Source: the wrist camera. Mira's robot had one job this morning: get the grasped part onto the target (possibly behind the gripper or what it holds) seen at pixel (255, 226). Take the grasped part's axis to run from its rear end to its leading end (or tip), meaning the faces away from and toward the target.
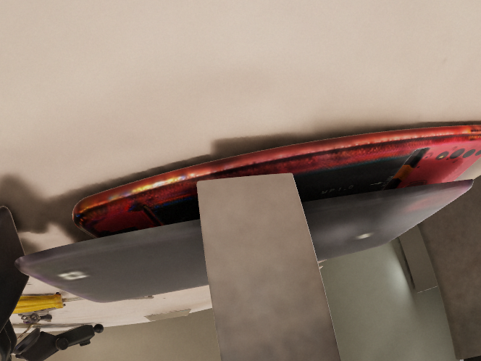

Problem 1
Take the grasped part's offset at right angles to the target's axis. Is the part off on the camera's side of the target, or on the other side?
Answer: the other side
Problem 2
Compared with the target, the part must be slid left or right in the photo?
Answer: Left
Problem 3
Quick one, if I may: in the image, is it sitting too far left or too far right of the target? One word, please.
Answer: right
